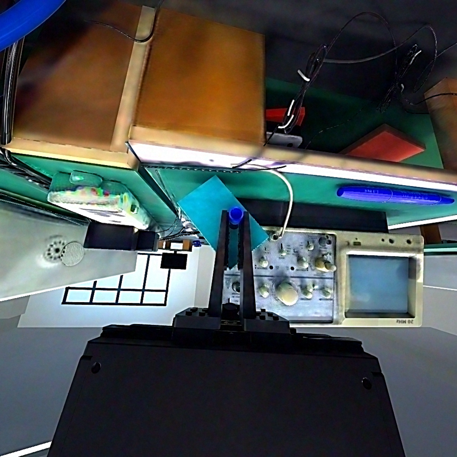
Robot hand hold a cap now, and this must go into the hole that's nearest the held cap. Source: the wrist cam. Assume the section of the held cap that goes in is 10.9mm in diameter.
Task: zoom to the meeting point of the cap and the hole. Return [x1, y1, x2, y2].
[190, 180, 290, 280]
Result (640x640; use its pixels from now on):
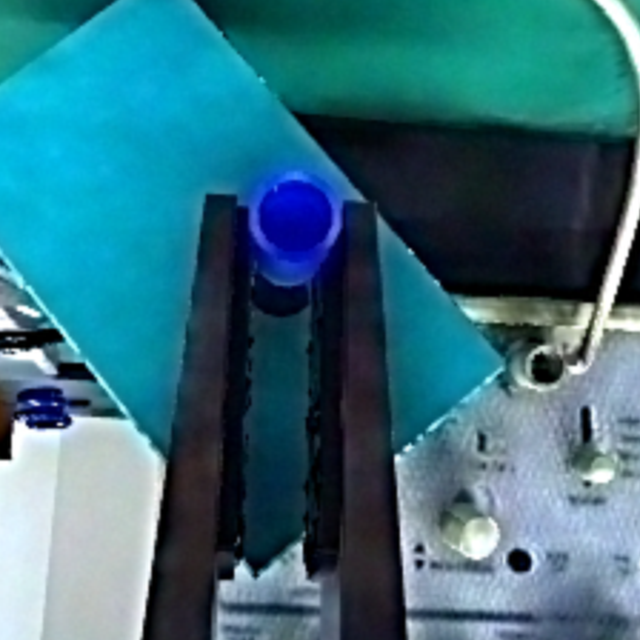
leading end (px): (286, 257)
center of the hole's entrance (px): (280, 280)
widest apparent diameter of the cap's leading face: 63 px
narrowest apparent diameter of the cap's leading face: 61 px
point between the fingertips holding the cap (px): (285, 247)
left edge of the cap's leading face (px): (255, 257)
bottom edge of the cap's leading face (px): (287, 288)
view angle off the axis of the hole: 13°
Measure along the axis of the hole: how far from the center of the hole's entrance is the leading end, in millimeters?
Unclear from nearly end-on: roughly 5 to 21 mm. A look from the side would help.
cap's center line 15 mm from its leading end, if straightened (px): (294, 228)
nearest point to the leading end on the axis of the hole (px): (286, 256)
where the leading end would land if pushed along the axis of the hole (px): (281, 280)
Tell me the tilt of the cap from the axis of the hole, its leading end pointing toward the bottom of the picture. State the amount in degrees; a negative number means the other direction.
-4
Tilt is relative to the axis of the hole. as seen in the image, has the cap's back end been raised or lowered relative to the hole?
it's been lowered.
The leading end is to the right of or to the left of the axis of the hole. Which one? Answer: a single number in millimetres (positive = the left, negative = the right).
0
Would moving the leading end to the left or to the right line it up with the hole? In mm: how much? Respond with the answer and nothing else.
0 mm
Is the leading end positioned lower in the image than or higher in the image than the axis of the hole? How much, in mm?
0 mm
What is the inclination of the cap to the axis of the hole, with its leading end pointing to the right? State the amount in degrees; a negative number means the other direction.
1
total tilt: 4°
